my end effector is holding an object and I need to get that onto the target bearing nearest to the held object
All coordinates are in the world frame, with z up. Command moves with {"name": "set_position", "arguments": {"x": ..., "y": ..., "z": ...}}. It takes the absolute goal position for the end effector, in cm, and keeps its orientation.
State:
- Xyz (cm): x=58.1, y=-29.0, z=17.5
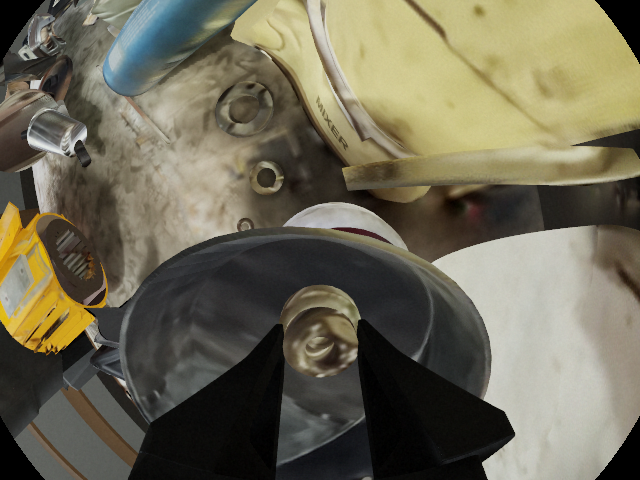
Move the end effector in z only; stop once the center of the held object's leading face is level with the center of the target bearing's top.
{"name": "set_position", "arguments": {"x": 58.1, "y": -29.0, "z": 17.5}}
